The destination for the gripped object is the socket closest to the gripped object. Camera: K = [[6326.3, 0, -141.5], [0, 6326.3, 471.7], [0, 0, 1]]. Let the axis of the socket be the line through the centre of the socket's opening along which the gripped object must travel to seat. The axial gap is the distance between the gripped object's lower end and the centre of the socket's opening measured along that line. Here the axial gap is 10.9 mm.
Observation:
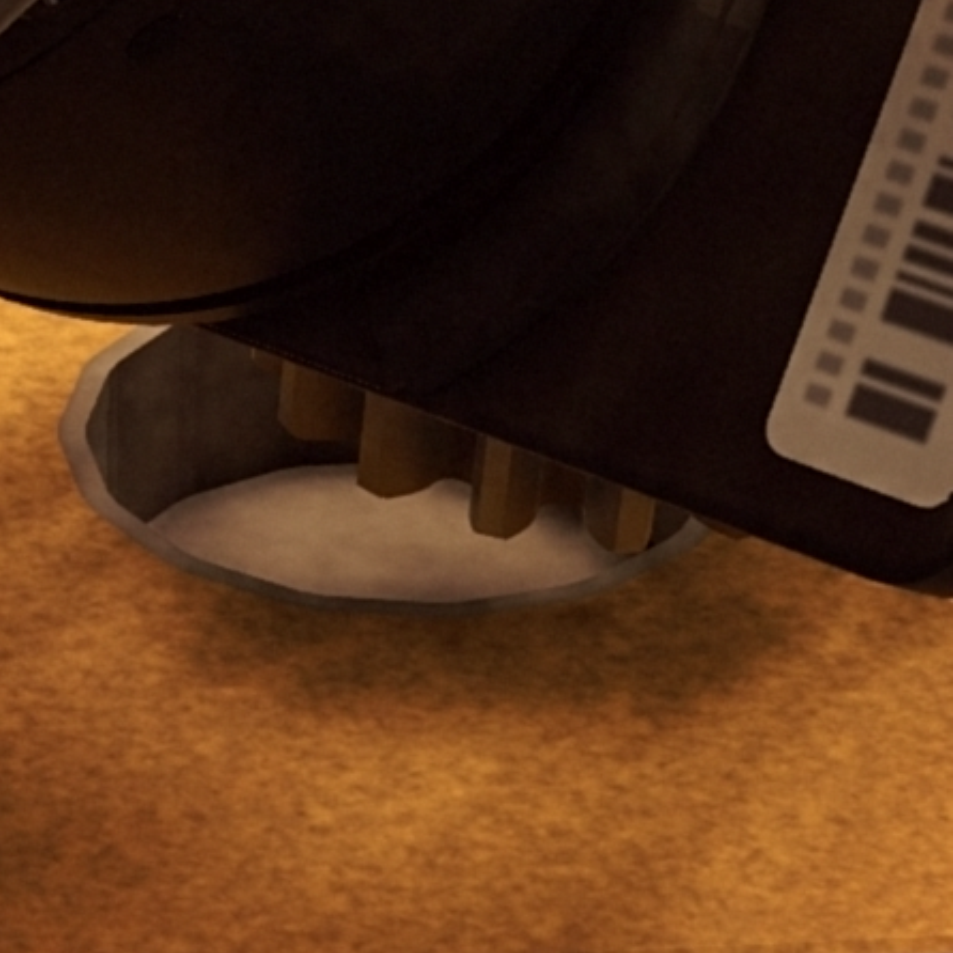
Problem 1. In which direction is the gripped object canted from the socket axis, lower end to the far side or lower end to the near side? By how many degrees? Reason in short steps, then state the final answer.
Lower end at (572, 378)
10 mm back along its center line: (589, 248)
If it were straight, that would be at (579, 246)
The difference has a component of 2.0 px to the near side
At about 7.35 px/mm, that's 2.0 / 7.35 = 0.3 mm
Its upper end leans asin(0.3 / 10) = 2° that way, so its lower end points to the far side
Answer: Far side, 2°
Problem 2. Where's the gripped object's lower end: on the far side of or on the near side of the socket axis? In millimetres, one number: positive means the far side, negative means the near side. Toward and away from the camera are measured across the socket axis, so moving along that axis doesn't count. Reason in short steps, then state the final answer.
Lower end at (572, 378), socket at (403, 434)
Gap along the axis ≈ 10.9 mm
Pushed straight in, it lands at (564, 519)
Its miss has a component of 77.1 px to the near side
Scale that way ≈ 7.54 px/mm
Offset = 77.1 / 7.54 = 10.2 mm
Answer: -10.2
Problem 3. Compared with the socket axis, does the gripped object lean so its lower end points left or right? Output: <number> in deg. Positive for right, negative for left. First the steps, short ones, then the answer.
Lower end at (572, 378)
10 mm back along its center line: (589, 248)
If it were straight, that would be at (579, 246)
The difference has a component of 9.2 px right
At about 15.38 px/mm, that's 9.2 / 15.38 = 0.6 mm
Its upper end leans asin(0.6 / 10) = 3° that way, so its lower end points left
Answer: -3
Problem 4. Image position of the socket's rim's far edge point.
(413, 280)
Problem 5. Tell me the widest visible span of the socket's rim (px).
632 px
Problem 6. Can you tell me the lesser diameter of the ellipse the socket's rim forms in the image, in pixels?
319 px
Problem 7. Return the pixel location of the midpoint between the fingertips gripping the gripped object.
(681, 147)
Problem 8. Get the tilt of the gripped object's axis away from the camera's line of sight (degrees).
59°
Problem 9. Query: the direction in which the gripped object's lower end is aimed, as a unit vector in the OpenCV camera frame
[-0.05, 0.84, 0.54]
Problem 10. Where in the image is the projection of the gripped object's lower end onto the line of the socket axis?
(408, 295)
